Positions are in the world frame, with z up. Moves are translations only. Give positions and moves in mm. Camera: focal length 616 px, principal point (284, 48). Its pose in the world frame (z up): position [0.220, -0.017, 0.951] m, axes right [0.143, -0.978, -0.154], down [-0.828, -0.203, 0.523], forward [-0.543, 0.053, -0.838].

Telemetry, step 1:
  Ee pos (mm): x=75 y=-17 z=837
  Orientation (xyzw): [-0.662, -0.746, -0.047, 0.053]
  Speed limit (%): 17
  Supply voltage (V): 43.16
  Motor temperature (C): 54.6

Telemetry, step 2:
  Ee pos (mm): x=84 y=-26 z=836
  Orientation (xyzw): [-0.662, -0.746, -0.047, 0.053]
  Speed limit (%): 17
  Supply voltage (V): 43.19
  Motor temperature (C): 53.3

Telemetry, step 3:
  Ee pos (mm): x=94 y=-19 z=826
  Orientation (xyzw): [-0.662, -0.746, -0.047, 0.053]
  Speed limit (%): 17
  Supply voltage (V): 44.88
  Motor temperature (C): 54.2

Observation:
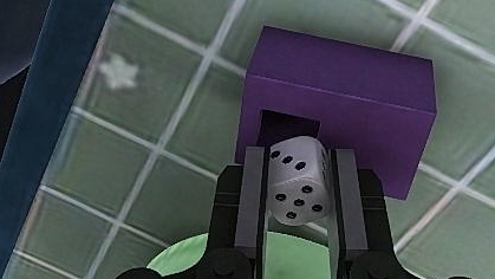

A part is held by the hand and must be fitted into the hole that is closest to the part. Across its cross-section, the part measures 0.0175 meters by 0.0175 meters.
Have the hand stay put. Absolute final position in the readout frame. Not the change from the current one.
x=94 y=-19 z=826
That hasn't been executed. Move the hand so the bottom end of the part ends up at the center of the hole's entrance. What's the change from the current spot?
x=5 y=5 z=-2
